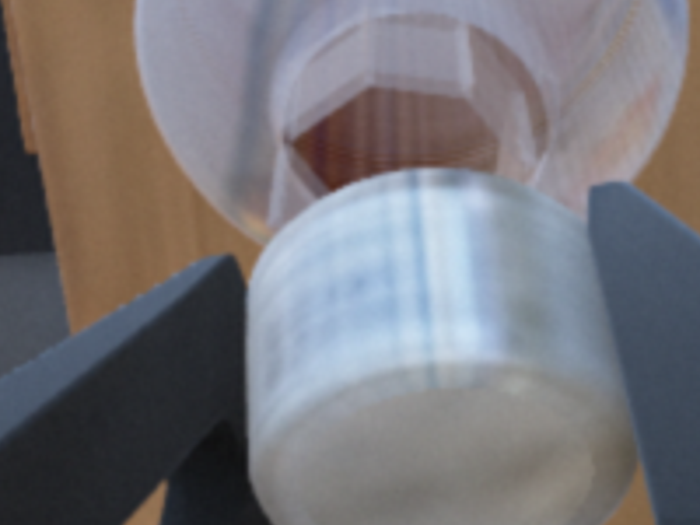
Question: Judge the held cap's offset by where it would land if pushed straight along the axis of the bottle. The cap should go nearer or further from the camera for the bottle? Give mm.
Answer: Nearer, 2.7 mm.

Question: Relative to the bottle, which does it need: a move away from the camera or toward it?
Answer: toward

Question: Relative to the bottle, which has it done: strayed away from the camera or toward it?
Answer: away

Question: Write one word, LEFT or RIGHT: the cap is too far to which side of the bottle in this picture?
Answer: RIGHT

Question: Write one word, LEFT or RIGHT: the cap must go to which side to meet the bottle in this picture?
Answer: LEFT

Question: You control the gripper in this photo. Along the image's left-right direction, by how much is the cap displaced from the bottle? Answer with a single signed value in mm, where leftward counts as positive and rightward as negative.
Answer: -2.0 mm

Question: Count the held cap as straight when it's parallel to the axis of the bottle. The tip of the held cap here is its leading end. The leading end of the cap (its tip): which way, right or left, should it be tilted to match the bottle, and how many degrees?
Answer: Right, 2°

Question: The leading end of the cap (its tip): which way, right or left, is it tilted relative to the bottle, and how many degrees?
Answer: Left, 2°

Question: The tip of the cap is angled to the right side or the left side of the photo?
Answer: It is angled to the left side.

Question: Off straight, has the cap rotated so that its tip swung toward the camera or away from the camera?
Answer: Toward the camera

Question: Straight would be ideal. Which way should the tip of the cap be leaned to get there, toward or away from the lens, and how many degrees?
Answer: Away from the lens, 18°
